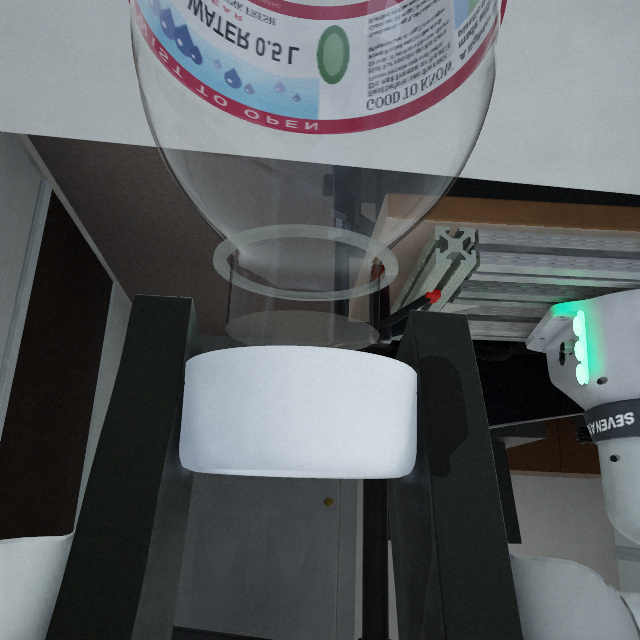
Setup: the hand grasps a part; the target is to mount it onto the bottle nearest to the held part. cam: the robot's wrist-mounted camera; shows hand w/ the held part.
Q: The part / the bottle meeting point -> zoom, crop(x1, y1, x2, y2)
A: crop(90, 220, 480, 610)
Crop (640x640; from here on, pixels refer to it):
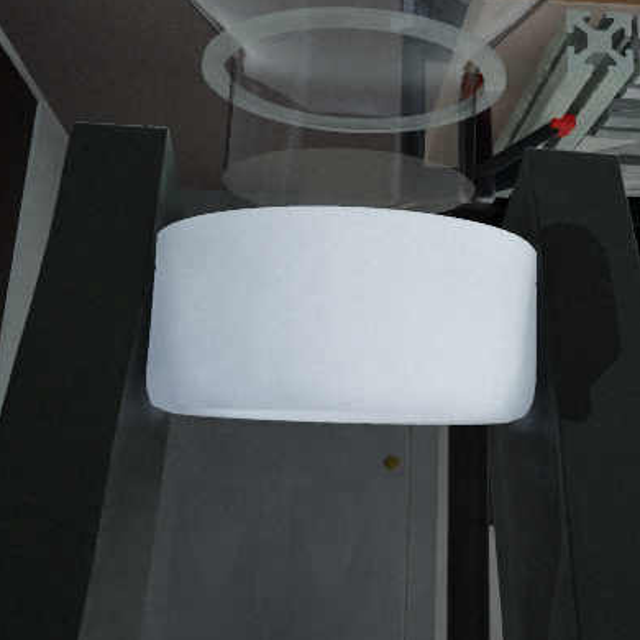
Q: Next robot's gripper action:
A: Shift the part 12.3 mm further from the camera. Then slide it straight on.
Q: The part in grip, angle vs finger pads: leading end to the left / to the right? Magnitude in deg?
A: Left, 1 degree
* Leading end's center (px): (345, 252)
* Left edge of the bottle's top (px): (221, 181)
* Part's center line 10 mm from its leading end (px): (340, 391)
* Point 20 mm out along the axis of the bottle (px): (336, 420)
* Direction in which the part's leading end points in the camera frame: [0.03, -0.96, 0.29]
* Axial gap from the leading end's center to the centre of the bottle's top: 8.5 mm
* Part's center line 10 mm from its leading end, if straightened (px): (338, 391)
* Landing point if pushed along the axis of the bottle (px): (351, 143)
